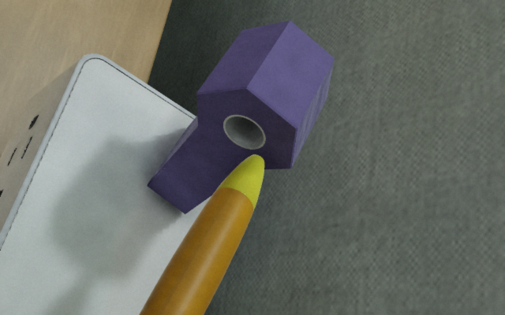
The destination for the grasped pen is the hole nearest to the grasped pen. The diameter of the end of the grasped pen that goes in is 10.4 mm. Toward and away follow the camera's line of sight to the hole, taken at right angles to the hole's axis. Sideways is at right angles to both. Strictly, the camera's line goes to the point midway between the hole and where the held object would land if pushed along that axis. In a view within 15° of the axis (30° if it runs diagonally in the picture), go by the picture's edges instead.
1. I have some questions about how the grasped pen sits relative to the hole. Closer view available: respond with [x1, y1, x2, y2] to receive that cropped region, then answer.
[170, 40, 390, 260]
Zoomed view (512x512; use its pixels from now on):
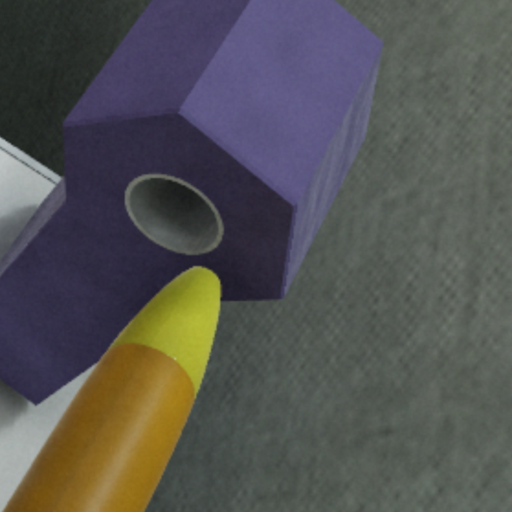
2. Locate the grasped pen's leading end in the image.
(203, 279)
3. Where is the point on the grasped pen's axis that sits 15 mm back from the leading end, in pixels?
(152, 372)
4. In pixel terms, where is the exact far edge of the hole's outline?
(159, 241)
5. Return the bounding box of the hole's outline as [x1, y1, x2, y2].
[129, 178, 218, 250]
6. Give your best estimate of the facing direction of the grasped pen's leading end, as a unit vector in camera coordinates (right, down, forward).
[0.37, -0.66, 0.65]
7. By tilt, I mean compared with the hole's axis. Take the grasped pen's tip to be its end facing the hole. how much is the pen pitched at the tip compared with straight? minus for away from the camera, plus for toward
-4°
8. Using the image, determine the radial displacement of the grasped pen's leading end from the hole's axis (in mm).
7
